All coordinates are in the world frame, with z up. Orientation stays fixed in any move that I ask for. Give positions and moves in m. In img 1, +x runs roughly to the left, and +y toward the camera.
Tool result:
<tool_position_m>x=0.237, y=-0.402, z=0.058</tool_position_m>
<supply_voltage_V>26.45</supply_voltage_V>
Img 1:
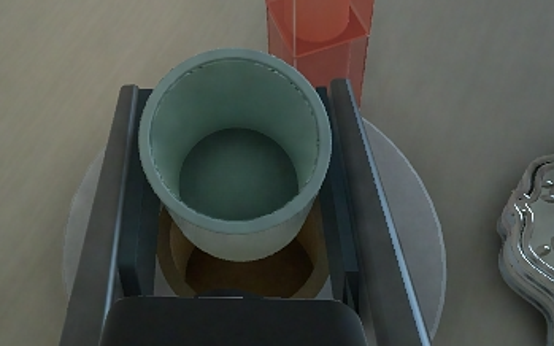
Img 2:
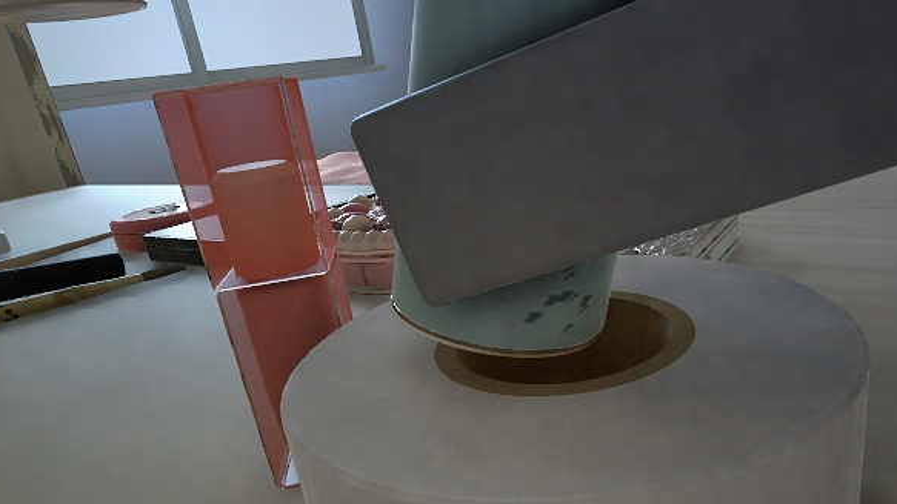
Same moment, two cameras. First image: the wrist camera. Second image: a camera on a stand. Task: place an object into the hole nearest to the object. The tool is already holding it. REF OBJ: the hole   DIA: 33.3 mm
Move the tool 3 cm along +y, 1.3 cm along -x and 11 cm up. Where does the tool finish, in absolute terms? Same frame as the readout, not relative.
x=0.224, y=-0.372, z=0.168
